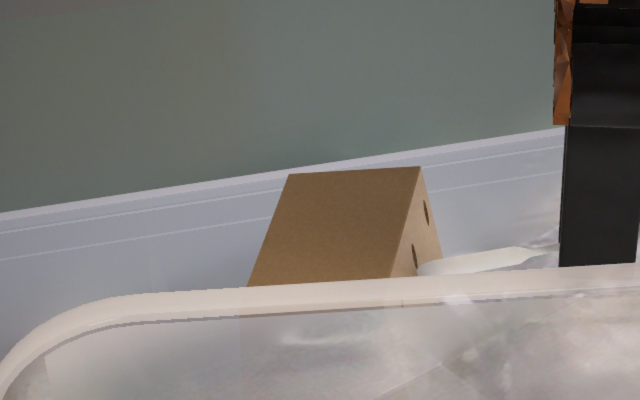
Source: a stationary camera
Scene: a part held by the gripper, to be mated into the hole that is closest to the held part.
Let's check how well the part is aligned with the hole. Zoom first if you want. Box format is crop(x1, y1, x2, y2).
crop(360, 210, 490, 340)
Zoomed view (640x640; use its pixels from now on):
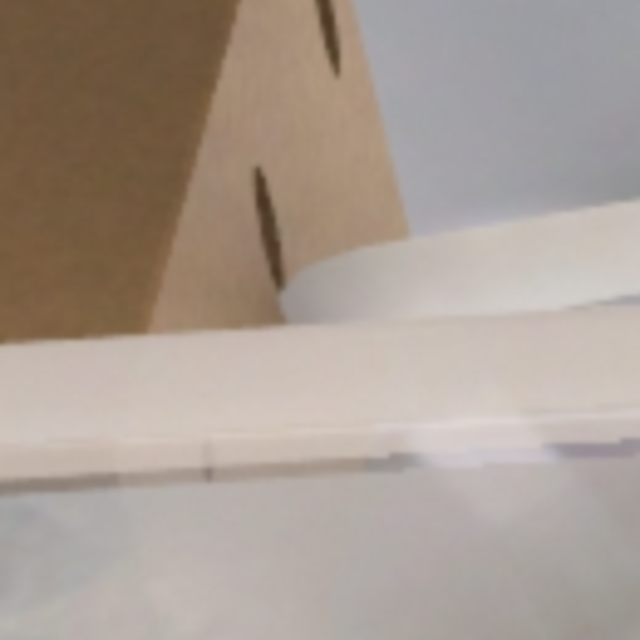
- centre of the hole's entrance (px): [268, 229]
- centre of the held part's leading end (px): [283, 311]
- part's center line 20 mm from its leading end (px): [597, 254]
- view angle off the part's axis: 77°
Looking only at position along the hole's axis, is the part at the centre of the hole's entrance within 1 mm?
yes
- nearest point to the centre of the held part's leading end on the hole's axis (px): [274, 228]
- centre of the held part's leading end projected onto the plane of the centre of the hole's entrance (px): [277, 311]
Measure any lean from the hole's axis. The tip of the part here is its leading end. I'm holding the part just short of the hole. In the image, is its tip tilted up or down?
Down
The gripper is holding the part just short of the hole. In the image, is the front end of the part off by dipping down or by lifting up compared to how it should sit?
down
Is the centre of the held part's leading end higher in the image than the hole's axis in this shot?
no
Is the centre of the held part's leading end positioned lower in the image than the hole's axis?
yes
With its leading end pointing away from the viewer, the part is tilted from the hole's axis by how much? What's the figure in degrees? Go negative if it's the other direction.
-2
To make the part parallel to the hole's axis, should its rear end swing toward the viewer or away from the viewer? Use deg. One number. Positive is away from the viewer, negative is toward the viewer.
-2
